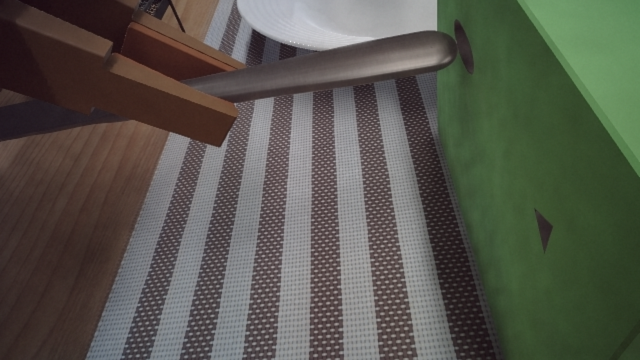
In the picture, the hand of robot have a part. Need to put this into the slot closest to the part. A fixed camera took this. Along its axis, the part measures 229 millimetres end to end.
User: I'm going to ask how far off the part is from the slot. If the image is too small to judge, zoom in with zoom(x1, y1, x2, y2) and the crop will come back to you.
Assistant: zoom(200, 0, 550, 350)
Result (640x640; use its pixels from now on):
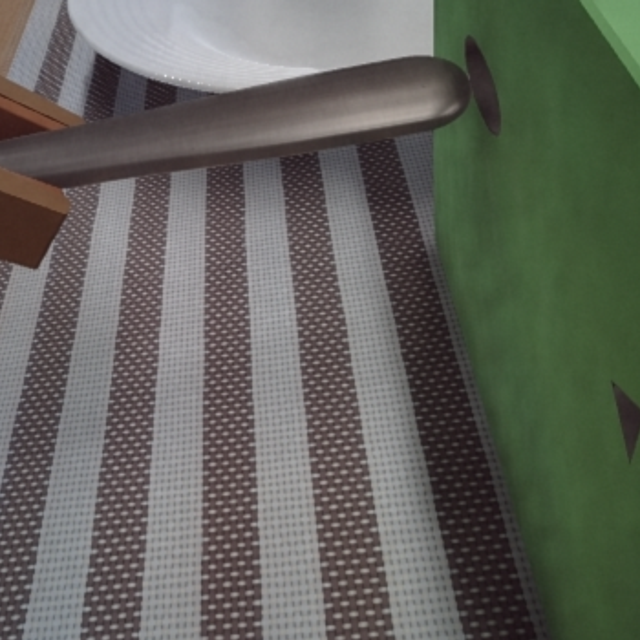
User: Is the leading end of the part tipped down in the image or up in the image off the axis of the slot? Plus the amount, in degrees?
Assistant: 0.1° up
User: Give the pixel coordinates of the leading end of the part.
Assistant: x=469, y=82
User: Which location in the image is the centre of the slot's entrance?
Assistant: x=481, y=83
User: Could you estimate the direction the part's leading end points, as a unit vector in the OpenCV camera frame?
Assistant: [0.98, -0.15, -0.12]
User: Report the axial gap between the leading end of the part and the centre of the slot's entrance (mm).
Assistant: 2
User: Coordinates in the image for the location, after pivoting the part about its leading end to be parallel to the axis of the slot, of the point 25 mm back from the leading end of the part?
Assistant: x=309, y=111
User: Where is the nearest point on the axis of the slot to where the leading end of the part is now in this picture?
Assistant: x=468, y=85
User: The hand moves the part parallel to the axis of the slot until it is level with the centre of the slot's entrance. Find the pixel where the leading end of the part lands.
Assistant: x=481, y=80
